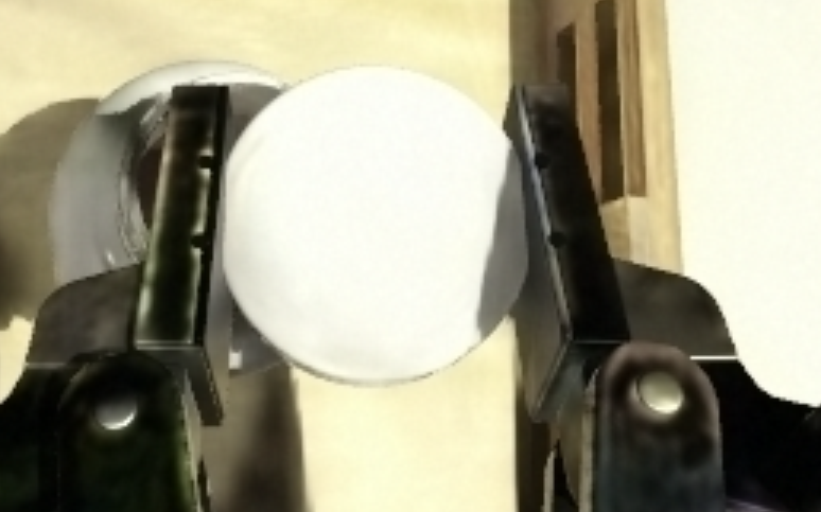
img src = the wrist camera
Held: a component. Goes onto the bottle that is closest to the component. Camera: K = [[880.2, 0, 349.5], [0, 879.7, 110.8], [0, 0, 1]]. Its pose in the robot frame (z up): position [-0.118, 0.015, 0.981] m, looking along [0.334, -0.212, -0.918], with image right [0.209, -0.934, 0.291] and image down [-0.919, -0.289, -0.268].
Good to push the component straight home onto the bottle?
No. Tilt the component's top 16° right and 2° down in the image, pivoting on its bottom. Move the component 14.5 mm left and 8.5 mm up in the image. Then guide it straight on.
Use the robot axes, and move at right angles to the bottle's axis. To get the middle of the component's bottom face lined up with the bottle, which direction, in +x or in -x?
+x
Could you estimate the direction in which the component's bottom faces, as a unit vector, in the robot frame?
[0.02, -0.27, -0.96]
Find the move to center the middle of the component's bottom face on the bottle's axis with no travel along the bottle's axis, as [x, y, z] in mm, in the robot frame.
[5.1, 16.0, 0.0]
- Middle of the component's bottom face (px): (370, 231)
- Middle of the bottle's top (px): (247, 183)
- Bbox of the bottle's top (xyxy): [125, 70, 359, 305]
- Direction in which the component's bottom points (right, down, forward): [-0.02, 0.32, 0.95]
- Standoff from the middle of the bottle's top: 14.2 mm
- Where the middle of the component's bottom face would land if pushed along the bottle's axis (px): (341, 244)
